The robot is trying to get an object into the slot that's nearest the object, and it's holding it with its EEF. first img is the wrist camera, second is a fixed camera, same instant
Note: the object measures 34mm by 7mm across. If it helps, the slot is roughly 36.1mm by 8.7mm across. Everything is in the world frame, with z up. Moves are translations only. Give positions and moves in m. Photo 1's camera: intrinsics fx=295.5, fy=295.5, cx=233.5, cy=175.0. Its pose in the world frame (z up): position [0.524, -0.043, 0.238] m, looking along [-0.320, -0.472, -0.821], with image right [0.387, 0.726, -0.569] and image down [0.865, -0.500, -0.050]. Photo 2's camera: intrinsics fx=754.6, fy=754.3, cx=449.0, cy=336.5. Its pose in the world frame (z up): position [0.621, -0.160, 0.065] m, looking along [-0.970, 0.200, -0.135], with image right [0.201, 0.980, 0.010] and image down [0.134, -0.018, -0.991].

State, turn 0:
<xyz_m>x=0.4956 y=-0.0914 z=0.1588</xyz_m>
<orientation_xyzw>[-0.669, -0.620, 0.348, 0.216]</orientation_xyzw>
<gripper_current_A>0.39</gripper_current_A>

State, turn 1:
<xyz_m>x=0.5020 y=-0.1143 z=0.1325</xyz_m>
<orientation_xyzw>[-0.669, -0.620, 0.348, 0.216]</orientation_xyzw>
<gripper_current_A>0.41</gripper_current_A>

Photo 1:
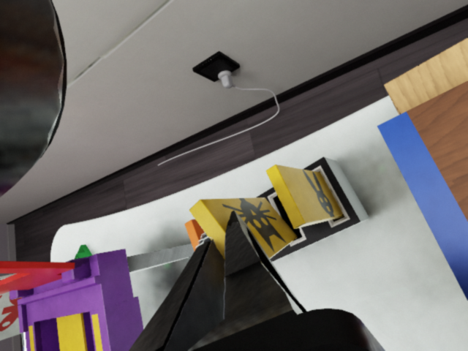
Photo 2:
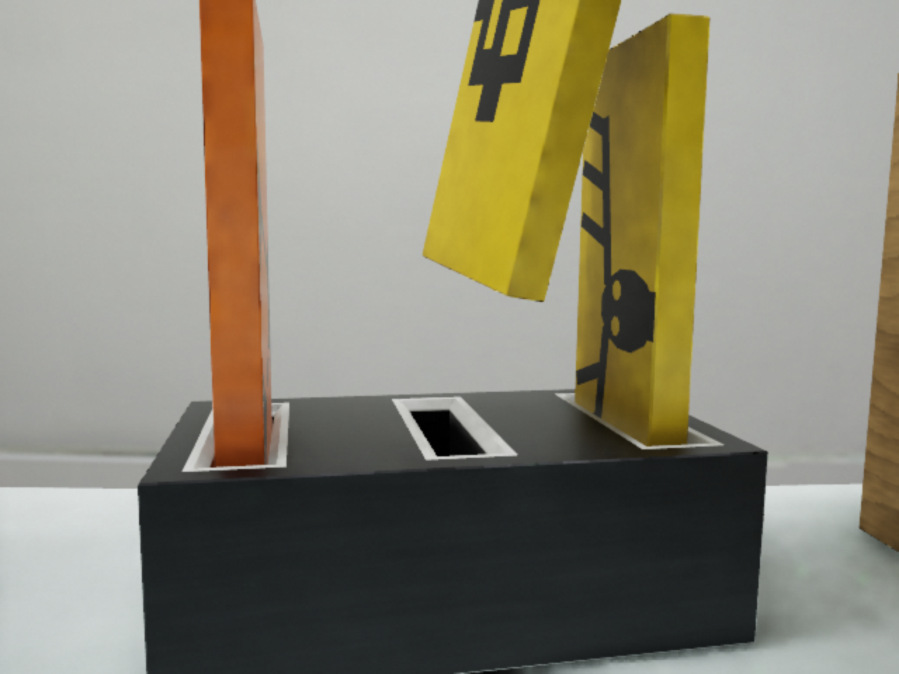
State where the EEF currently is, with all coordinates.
x=0.5020 y=-0.1143 z=0.1325
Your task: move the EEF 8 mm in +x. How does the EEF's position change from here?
x=0.0080 y=0.0000 z=0.0000
